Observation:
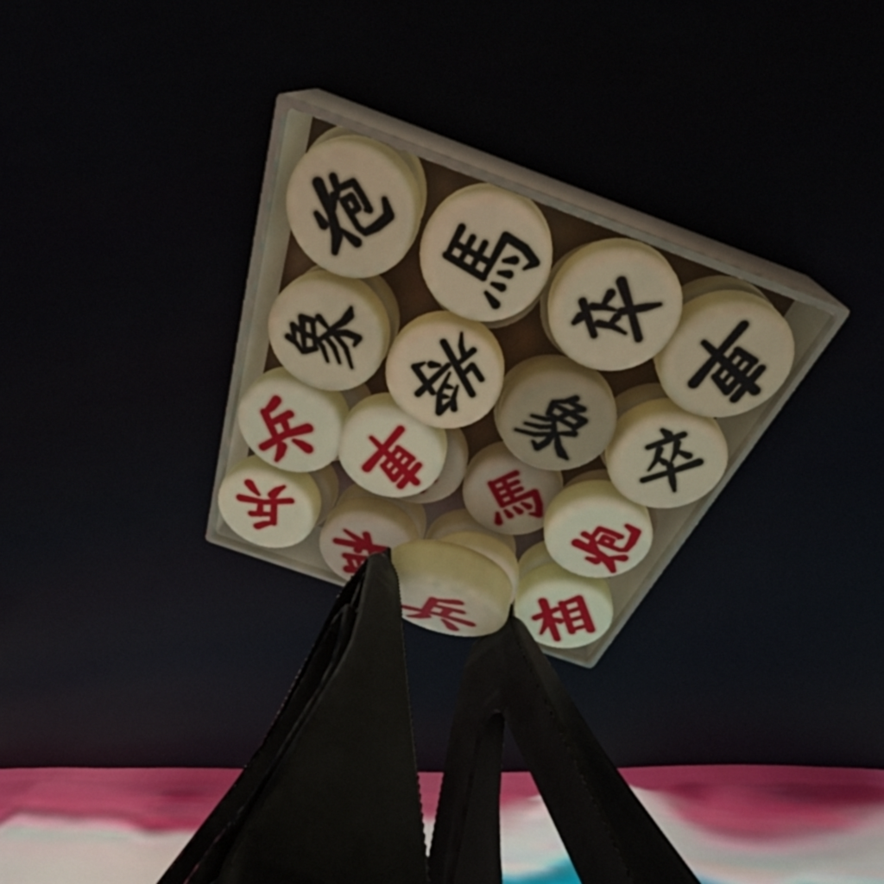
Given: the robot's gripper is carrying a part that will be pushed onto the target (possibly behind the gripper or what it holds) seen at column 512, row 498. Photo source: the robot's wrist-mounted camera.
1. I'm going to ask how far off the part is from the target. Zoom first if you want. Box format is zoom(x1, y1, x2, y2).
zoom(230, 280, 660, 710)
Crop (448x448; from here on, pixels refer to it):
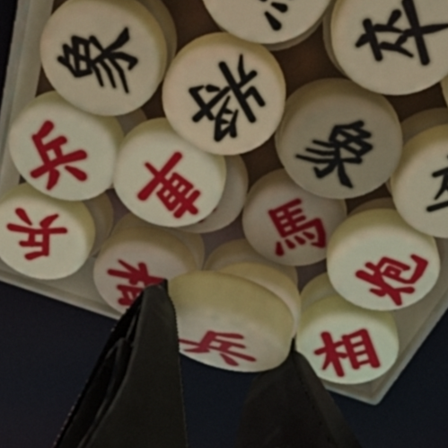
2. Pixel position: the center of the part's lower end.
(229, 302)
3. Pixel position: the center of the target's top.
(293, 227)
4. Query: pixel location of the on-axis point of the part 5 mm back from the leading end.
(223, 325)
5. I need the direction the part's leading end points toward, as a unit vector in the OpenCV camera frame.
[0.25, -0.77, 0.59]
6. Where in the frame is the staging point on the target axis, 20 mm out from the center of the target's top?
(291, 280)
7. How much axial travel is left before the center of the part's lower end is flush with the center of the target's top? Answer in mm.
38 mm
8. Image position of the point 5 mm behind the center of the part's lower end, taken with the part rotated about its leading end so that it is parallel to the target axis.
(226, 319)
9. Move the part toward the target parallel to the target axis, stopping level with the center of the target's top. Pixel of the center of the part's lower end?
(247, 195)
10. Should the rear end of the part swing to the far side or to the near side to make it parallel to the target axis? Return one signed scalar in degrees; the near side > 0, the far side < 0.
21.2
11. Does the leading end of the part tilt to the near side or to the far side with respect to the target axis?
Near side
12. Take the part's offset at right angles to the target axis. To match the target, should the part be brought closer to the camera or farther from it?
Farther
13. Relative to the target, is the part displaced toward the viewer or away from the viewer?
Toward the viewer
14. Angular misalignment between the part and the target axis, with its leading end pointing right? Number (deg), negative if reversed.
6.7
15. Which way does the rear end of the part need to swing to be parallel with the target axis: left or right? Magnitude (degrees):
Right, 6.7°
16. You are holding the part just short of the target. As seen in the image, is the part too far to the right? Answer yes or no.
No
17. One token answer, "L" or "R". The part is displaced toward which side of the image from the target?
L
